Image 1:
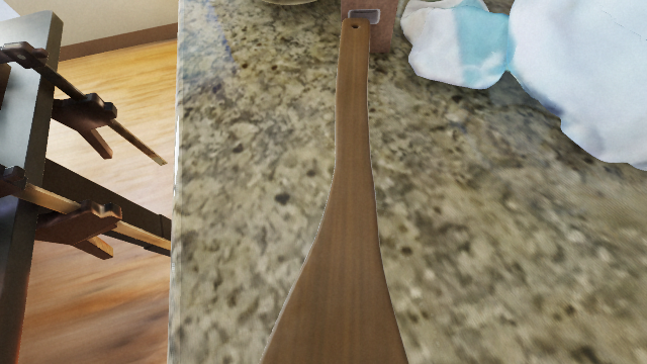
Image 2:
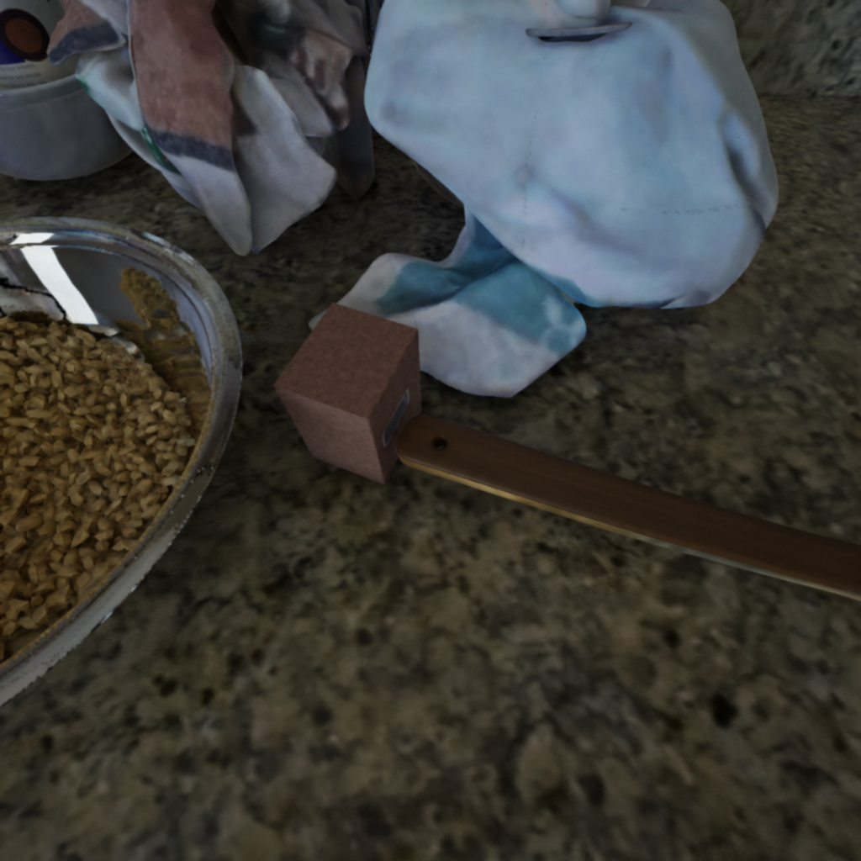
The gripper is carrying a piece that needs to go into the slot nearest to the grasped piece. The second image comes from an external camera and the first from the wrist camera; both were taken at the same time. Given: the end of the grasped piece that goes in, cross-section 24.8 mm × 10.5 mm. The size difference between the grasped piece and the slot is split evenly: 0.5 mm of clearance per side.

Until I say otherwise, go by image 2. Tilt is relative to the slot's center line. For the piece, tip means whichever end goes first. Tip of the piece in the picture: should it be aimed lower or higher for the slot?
higher
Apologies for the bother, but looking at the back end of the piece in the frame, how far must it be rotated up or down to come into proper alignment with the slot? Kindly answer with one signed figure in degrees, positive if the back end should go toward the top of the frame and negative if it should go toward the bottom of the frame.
-2.2°
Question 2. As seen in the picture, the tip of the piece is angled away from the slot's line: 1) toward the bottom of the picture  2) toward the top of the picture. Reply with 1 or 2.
1
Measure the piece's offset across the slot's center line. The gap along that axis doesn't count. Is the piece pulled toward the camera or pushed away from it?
pulled
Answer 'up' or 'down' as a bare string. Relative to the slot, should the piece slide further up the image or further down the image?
up
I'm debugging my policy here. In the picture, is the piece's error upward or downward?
Downward
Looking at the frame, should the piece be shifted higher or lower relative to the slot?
Higher
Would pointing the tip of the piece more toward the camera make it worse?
No
